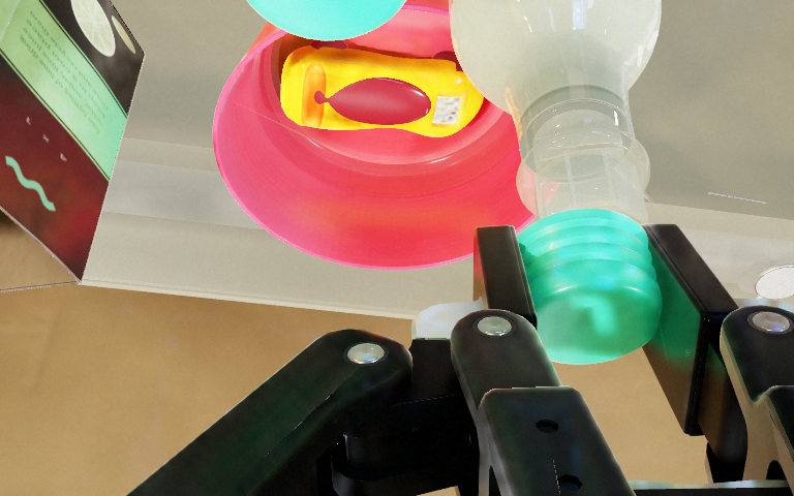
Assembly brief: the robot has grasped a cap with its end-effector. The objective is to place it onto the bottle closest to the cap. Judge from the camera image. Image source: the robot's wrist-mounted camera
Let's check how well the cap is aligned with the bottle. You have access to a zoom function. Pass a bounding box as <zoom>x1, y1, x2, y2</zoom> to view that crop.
<zoom>450, 130, 720, 400</zoom>
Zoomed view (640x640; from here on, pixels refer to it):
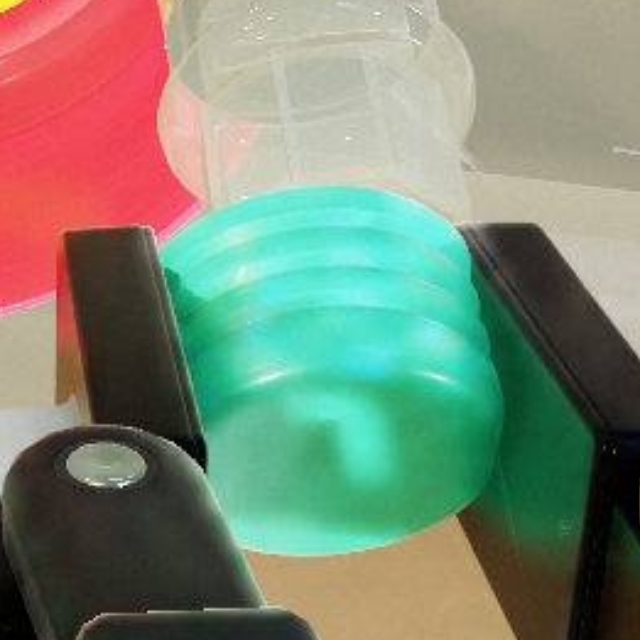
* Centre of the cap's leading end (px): (302, 289)
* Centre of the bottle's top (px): (341, 255)
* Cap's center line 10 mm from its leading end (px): (319, 394)
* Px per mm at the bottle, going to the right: 13.2
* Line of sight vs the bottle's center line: 49°
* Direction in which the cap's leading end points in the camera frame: [-0.01, -0.78, 0.63]
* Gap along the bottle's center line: 2.3 mm
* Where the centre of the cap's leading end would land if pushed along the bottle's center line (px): (298, 266)
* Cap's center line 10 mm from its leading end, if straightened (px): (318, 391)
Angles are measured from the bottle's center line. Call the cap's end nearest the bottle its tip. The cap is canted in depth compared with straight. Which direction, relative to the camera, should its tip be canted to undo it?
Away from the camera
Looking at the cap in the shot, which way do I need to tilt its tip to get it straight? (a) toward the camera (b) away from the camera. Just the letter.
b
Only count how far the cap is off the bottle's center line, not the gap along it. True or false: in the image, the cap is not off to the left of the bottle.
False
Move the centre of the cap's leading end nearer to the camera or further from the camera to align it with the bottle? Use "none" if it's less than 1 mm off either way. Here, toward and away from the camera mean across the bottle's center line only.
none
